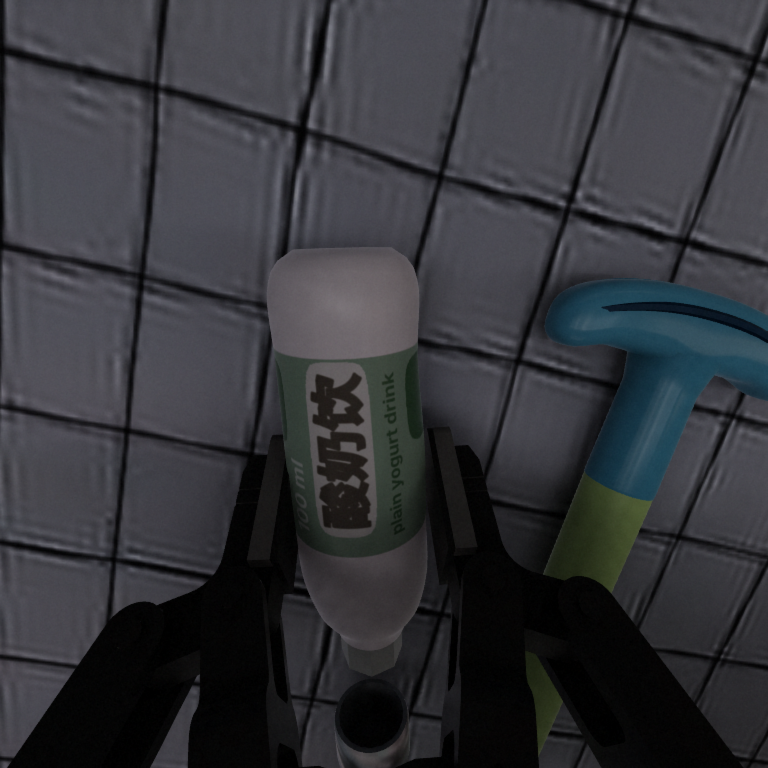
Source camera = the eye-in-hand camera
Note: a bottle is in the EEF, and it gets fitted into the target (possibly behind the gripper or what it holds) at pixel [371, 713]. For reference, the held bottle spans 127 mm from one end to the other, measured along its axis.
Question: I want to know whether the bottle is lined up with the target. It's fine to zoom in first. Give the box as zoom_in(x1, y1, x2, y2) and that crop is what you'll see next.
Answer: zoom_in(200, 388, 580, 768)
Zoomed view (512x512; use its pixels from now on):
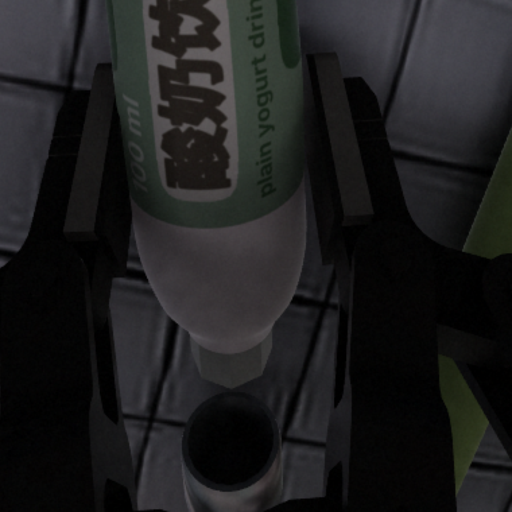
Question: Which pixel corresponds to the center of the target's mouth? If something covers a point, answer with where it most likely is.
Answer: (230, 437)
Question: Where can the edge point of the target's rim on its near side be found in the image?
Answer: (234, 485)
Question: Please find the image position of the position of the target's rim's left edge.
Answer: (187, 445)
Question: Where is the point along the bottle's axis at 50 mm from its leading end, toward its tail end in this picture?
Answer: (220, 180)
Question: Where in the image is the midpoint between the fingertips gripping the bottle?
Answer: (219, 102)
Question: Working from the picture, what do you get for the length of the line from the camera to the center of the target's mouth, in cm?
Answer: 17.6 cm
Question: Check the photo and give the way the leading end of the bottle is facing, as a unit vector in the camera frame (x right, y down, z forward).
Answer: [0.04, 0.95, 0.32]
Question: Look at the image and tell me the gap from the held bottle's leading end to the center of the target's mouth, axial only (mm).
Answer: 22.3 mm
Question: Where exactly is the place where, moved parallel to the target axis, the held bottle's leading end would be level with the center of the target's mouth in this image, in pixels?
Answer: (237, 419)
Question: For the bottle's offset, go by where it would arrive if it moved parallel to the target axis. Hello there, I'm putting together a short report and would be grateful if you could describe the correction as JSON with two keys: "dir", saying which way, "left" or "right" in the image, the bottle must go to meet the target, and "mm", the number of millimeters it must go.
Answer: {"dir": "left", "mm": 2.2}
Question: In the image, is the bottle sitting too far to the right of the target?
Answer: Yes
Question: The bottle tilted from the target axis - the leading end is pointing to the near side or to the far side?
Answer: Far side
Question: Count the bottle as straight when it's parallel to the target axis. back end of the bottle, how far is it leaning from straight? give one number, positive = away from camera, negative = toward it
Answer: -5°
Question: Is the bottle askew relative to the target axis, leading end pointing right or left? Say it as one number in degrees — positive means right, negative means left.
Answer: -1
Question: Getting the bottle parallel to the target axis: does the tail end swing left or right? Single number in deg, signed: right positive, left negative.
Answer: -1
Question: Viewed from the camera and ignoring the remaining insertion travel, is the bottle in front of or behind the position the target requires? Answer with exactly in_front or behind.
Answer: behind
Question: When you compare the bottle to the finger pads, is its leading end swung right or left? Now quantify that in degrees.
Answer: Right, 1°
